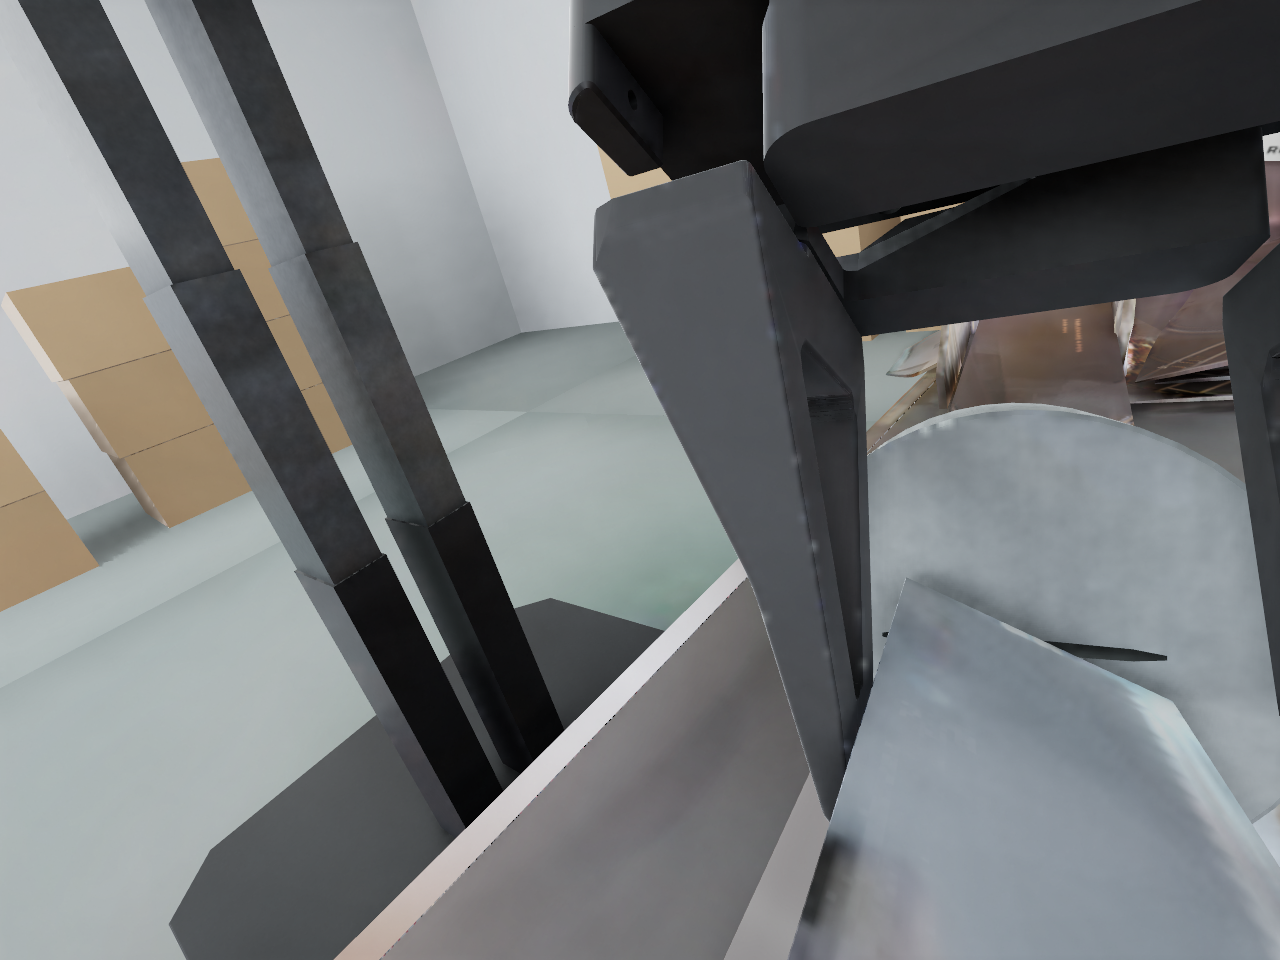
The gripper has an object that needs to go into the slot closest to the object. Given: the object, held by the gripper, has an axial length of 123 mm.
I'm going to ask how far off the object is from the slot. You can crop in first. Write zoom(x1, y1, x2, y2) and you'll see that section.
zoom(710, 390, 1280, 960)
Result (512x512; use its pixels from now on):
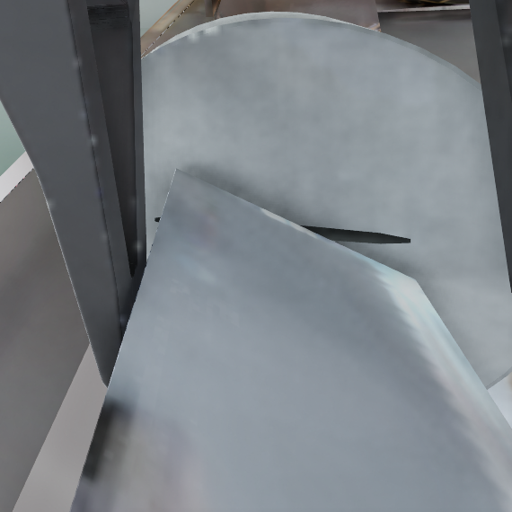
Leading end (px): (286, 220)
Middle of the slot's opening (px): (270, 229)
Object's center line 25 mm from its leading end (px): (298, 271)
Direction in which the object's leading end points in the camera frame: [0.46, -0.14, 0.87]
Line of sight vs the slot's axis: 21°
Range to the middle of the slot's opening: 14.9 cm
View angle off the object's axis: 21°
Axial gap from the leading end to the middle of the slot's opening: 3.1 mm
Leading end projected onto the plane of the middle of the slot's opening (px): (285, 215)
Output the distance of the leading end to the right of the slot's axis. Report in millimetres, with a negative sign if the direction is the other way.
3.2
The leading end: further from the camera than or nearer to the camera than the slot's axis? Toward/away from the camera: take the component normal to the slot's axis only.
Nearer
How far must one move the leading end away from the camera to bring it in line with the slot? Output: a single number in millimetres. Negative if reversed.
3.1
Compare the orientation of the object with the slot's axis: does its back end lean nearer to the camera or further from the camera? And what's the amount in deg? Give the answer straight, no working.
0°
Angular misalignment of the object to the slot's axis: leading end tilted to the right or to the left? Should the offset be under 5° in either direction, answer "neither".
neither
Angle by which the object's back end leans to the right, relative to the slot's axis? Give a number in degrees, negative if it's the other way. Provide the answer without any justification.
1
